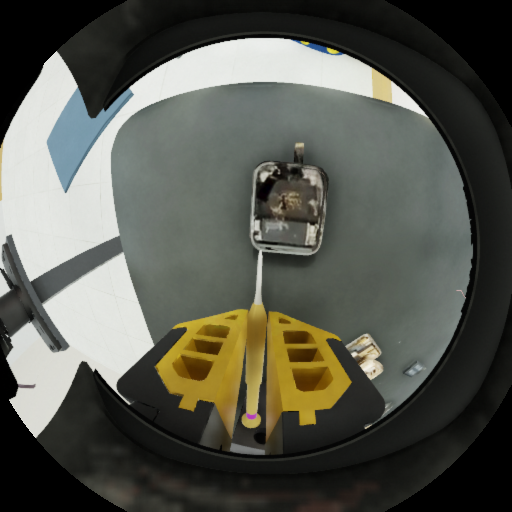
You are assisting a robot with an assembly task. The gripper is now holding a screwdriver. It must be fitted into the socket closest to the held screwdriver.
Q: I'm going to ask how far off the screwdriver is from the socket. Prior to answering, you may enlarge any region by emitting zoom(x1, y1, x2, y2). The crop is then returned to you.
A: zoom(190, 370, 290, 470)
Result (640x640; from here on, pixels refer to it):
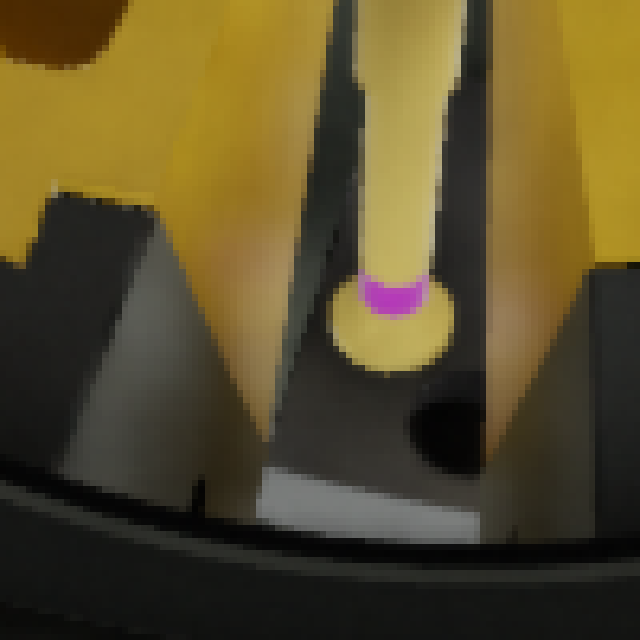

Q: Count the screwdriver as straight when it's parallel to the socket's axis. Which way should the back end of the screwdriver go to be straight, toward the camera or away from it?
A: Toward the camera, by 9°.

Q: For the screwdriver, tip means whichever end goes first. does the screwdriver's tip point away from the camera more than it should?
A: no

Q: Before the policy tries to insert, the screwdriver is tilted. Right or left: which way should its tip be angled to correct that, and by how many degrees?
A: Left, 7 degrees

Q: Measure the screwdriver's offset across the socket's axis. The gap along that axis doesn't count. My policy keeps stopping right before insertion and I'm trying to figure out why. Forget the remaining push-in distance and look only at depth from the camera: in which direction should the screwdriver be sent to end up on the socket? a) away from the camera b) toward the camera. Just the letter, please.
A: b

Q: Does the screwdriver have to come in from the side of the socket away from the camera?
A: Yes

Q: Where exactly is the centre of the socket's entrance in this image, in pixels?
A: (471, 422)

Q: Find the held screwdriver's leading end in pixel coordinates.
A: (391, 329)

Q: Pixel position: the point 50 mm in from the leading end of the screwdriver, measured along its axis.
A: (407, 64)

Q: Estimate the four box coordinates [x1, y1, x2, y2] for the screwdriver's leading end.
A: [330, 284, 451, 376]

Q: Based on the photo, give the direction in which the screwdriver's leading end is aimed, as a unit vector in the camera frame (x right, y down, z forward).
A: [-0.04, 0.98, 0.19]

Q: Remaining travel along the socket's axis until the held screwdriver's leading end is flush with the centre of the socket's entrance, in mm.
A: Can't tell exactly from this far: probably 0 to 16 mm. A closer look would settle it.

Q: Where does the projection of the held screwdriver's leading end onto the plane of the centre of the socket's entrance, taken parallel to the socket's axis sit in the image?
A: (383, 356)

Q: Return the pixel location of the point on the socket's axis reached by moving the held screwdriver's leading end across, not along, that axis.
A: (484, 399)
